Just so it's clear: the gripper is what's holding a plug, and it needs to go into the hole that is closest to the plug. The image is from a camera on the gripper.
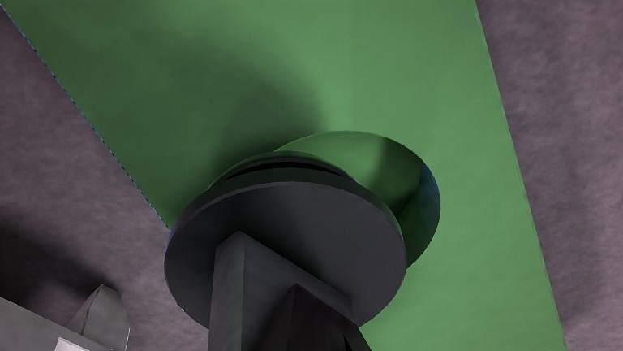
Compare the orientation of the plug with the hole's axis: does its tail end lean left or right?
Left

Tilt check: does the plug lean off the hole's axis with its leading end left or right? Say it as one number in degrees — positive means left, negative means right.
-2

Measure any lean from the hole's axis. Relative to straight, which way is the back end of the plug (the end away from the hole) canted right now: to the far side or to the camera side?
Far side

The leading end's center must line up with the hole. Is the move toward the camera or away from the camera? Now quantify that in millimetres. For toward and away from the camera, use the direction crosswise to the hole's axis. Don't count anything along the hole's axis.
Away, 7 mm

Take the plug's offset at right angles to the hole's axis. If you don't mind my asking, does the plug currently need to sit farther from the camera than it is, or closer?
farther

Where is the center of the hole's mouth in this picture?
[336, 221]

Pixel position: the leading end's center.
[284, 209]

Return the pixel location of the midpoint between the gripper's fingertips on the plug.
[292, 313]

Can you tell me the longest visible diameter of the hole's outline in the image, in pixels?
212 px

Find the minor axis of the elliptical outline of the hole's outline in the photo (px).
163 px

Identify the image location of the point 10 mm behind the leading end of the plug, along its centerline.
[286, 263]

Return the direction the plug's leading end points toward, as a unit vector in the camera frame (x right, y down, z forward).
[-0.06, -0.64, 0.77]

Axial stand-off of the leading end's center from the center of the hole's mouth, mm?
4 mm

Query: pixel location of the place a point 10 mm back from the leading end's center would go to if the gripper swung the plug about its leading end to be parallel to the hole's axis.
[288, 259]

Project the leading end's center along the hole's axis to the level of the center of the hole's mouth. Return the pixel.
[283, 191]
